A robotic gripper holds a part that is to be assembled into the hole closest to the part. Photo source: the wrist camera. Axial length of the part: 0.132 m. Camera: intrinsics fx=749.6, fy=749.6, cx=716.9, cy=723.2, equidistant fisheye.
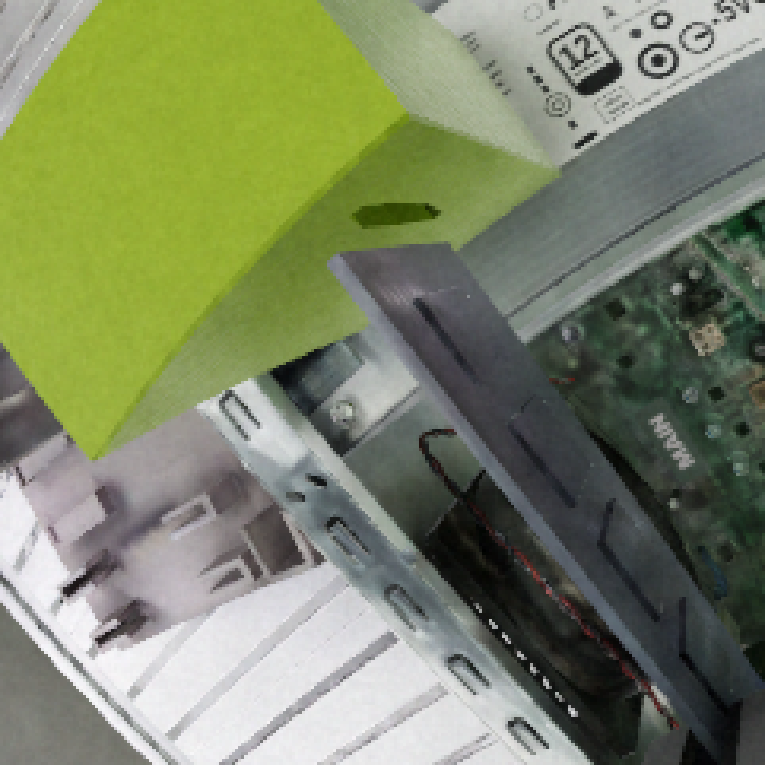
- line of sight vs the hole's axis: 77 degrees
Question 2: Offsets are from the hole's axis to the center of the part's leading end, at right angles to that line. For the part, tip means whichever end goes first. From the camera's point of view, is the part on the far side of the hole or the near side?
The near side
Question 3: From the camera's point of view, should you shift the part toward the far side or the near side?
The far side
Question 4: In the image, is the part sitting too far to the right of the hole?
No
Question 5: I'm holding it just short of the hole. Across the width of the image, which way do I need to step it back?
To the right.
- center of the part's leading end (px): [397, 249]
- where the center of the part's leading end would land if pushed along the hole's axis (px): [347, 185]
